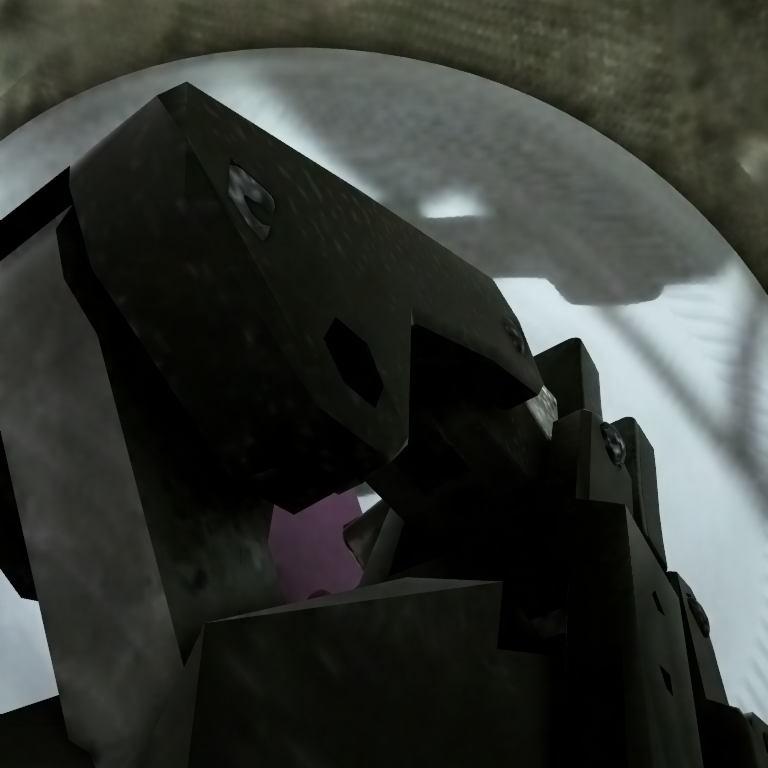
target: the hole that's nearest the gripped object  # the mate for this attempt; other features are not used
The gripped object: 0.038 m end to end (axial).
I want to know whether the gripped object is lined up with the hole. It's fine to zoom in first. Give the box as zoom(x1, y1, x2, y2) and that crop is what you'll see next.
zoom(180, 470, 460, 750)
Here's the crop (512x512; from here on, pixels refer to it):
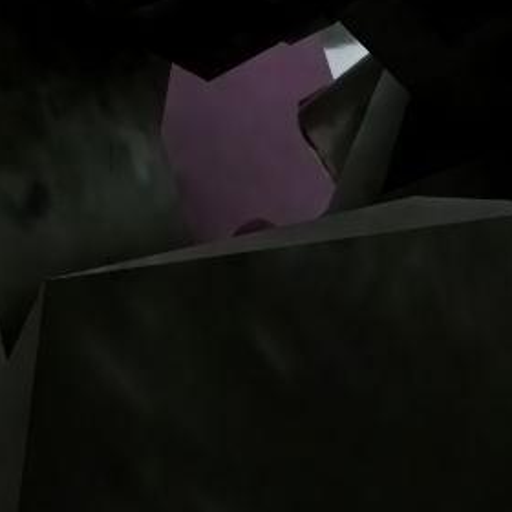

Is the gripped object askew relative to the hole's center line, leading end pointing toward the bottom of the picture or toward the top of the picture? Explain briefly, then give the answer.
Leading end at (337, 171)
10 mm back along its center line: (425, 108)
If it were straight, that would be at (425, 118)
The difference has a component of 9.7 px toward the top of the picture
At about 11.11 px/mm, that's 9.7 / 11.11 = 0.9 mm
Its rear end leans asin(0.9 / 10) = 5° that way, so its leading end points toward the bottom of the picture
Answer: down

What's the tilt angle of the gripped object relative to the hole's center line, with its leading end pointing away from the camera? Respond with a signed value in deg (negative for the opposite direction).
-15

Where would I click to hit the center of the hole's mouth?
(287, 300)

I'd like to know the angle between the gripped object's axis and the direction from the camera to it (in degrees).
82

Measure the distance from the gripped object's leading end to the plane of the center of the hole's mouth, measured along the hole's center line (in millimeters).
10.7

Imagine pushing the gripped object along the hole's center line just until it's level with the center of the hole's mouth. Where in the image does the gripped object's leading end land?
(246, 225)
